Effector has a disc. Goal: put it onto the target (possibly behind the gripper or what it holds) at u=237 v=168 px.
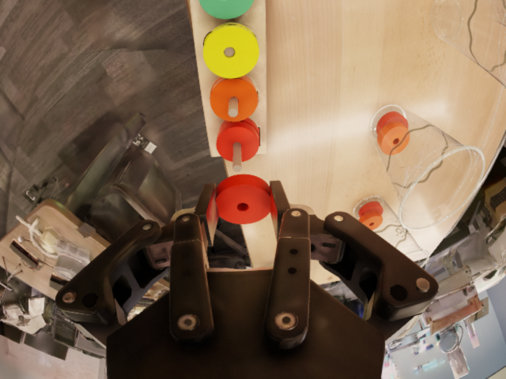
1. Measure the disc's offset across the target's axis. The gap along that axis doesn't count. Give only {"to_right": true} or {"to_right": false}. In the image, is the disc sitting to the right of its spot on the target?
{"to_right": true}

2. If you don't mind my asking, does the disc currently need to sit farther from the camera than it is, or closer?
farther

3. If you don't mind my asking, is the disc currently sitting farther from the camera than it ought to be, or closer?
closer

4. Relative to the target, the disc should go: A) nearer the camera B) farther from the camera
B
